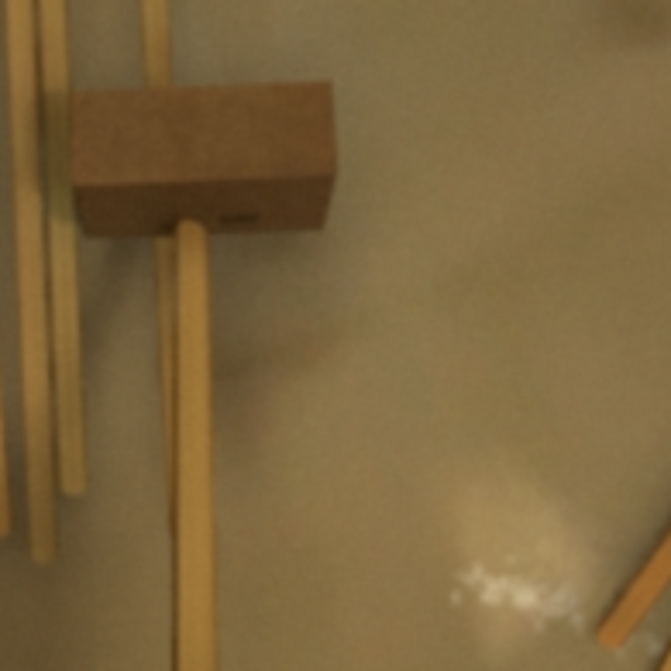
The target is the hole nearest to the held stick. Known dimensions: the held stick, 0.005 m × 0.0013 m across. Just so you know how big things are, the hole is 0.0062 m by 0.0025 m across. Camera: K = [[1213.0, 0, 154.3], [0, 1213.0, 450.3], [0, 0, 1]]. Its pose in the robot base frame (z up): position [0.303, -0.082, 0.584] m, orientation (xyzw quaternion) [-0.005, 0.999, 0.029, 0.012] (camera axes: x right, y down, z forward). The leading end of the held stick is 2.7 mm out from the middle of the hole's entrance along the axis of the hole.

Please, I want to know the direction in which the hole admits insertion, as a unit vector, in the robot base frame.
[0.04, -0.95, -0.30]

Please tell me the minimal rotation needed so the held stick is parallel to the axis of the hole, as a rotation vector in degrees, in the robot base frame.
[-25, -1, 1]

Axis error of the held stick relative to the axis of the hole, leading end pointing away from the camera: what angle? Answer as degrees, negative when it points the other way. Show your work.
If it were straight, the held stick would be seen about 66° from end-on
It's seen about 41° from end-on
Its rear end leans 66 - 41 = 25° towards the camera, so its leading end points away from the camera
So: 25

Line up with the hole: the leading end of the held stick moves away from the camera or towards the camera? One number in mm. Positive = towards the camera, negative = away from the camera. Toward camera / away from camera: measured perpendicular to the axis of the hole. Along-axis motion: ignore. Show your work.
Leading end at (191, 224), hole at (239, 218)
Gap along the axis ≈ 2.7 mm
Pushed straight in, it lands at (190, 208)
Its miss has a component of 12.9 px towards the camera
Scale that way ≈ 2.81 px/mm
Offset = 12.9 / 2.81 = 4.6 mm
So: -4.6

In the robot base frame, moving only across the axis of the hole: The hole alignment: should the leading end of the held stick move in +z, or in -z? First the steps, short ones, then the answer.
Move right ≈ 7.4 mm, along [-1.00, -0.05, 0.03]
Move away from the camera ≈ 4.6 mm, along [-0.05, 0.30, -0.95]
z: 7.4 × 0.03 + 4.6 × -0.95 = -4.1 mm
So: -z

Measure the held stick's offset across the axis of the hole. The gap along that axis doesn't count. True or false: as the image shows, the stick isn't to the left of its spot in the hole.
False
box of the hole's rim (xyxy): [219, 214, 259, 222]
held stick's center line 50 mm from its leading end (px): (193, 490)
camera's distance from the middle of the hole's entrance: 19.1 cm
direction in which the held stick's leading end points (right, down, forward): [0.01, -0.78, 0.63]
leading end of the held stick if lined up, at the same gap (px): (240, 235)
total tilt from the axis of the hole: 25°
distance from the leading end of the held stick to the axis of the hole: 8.7 mm
